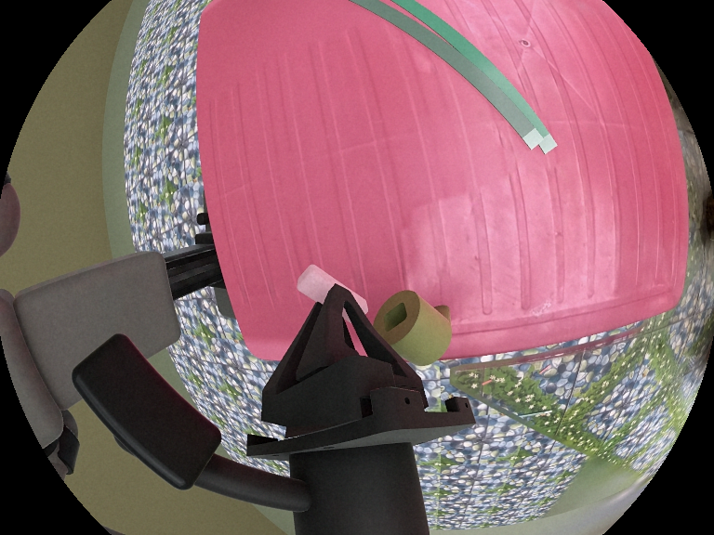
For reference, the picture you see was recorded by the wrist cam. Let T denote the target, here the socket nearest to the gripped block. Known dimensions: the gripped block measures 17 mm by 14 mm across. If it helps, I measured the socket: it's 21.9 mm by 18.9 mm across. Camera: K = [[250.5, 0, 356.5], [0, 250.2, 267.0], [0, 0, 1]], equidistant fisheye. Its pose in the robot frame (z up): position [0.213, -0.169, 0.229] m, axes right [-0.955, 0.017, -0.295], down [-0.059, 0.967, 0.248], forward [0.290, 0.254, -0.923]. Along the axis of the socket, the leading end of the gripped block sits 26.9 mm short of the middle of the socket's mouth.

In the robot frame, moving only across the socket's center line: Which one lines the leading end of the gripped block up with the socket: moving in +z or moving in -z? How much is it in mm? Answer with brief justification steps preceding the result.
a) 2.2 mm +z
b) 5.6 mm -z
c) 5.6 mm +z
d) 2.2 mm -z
Move down in the image ≈ -11.7 mm, along [0.46, 0.75, 0.47]
Move away from the camera ≈ 0.1 mm, along [0.64, 0.08, -0.76]
z: -11.7 × 0.47 + 0.1 × -0.76 = -5.6 mm
Final answer: b

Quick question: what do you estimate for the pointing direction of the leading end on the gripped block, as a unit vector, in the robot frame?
[-0.61, 0.65, -0.46]

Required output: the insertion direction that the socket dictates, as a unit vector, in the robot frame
[-0.61, 0.65, -0.44]

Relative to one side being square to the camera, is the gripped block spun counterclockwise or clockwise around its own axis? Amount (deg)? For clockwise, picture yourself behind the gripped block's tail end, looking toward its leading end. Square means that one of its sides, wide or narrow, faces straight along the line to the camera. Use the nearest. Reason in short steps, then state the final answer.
Across its leading end, its midline runs from (353, 319) to (368, 306)
Square to the camera, that would run from (354, 322) to (366, 303)
So it's rolled about 28° clockwise
Final answer: Clockwise, 28 degrees

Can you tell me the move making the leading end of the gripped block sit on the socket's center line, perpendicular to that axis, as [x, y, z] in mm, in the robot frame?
[-5.3, -8.8, -5.6]

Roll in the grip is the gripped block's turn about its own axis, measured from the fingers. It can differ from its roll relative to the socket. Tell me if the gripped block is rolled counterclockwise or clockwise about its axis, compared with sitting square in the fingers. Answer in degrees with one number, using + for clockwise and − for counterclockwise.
-9

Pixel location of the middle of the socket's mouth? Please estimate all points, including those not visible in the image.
(394, 316)

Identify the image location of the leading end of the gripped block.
(360, 313)

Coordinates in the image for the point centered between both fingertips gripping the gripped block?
(334, 293)

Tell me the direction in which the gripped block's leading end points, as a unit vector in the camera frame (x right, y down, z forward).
[0.73, 0.55, 0.41]

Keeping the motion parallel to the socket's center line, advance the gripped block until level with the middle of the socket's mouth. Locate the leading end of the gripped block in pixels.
(386, 329)
